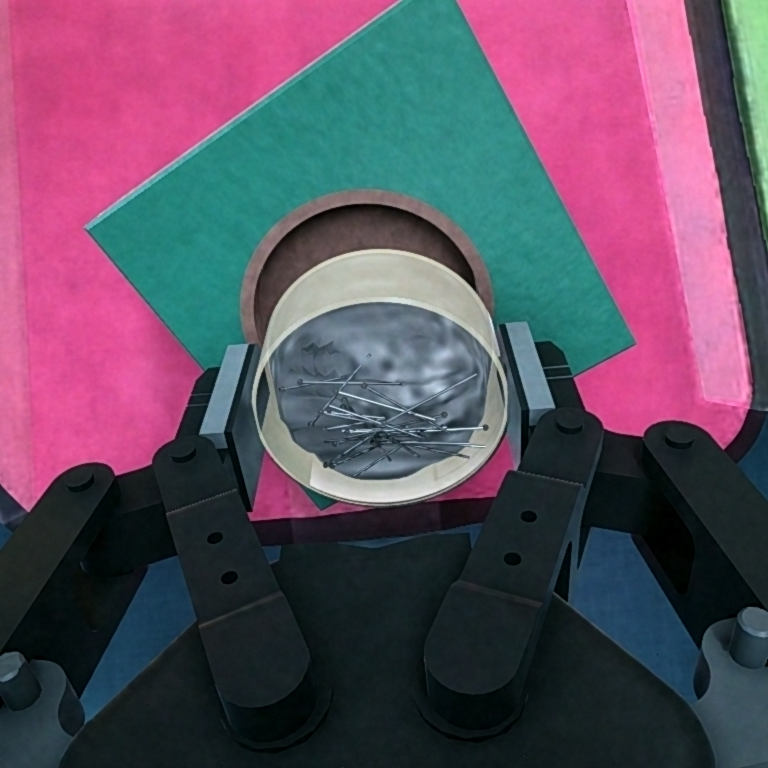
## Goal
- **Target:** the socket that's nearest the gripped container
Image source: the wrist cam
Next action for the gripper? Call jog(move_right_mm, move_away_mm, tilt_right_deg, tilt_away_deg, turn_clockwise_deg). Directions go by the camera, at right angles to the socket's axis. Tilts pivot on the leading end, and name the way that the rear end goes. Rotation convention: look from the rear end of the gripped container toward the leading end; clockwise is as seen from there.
jog(-3.7, -5.3, 0, -6, 0)
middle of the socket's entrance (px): x=367, y=316
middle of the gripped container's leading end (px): x=380, y=354
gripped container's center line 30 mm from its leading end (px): x=380, y=425
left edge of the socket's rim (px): x=253, y=313
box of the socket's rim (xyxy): [254, 203, 480, 414]
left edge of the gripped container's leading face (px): x=265, y=352
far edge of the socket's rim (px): x=365, y=414
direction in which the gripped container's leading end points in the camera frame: [0.00, -0.56, 0.83]
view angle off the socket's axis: 22°
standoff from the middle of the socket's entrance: 1.2 cm
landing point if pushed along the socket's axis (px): x=380, y=335
